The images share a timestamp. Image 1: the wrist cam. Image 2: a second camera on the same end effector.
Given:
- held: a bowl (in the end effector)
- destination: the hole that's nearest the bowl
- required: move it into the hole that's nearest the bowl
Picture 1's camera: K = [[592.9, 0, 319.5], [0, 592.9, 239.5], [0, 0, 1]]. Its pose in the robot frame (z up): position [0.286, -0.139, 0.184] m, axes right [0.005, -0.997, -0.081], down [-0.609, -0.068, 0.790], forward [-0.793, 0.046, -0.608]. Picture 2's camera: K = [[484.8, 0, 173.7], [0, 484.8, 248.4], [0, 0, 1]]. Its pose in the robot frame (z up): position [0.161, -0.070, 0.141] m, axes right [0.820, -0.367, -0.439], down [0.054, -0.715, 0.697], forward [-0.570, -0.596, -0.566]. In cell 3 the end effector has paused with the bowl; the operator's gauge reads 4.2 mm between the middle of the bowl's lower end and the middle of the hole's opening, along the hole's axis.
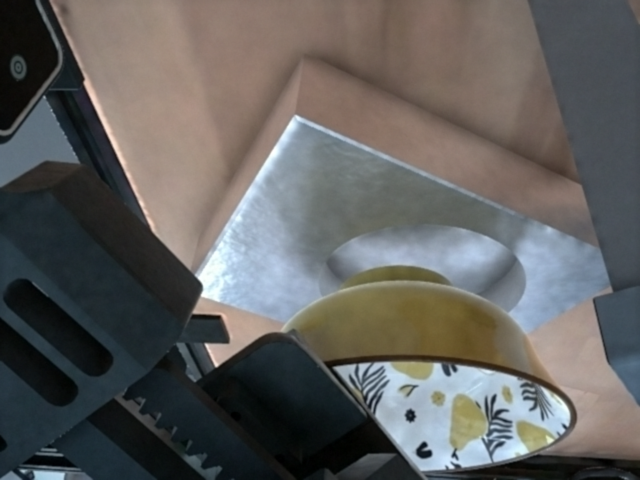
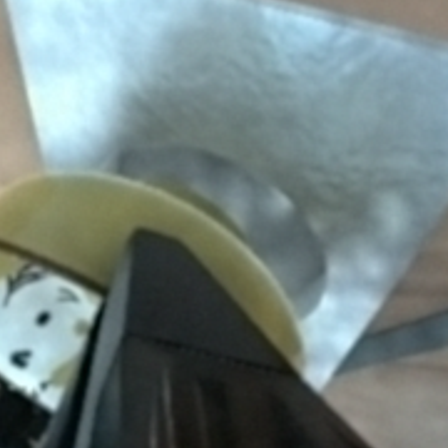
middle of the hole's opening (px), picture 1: (419, 288)
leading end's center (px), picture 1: (395, 296)
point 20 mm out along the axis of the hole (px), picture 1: (420, 330)
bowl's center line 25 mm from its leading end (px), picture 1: (398, 350)
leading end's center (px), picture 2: (181, 237)
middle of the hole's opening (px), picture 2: (199, 250)
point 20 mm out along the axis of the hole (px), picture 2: (173, 294)
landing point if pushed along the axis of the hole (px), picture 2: (186, 228)
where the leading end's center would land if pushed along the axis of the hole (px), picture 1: (396, 288)

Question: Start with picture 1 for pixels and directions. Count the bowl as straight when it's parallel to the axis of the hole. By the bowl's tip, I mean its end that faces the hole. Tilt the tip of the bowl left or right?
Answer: Right

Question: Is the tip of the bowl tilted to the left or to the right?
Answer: The tip is tilted to the left.

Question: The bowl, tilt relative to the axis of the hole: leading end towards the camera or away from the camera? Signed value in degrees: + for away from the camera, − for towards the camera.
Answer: -2

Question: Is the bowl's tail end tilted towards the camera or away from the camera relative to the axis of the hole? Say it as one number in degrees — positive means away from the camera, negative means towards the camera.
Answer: 2

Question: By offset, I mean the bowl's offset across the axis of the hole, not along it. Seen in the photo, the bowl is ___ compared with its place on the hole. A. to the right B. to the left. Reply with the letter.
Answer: B

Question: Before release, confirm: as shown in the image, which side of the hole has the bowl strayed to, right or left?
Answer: Left

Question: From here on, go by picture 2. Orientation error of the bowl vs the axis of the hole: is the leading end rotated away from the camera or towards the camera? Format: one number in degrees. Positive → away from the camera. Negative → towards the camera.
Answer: -3

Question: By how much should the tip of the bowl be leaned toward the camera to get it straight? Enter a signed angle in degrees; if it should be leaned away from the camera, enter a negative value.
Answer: -3°
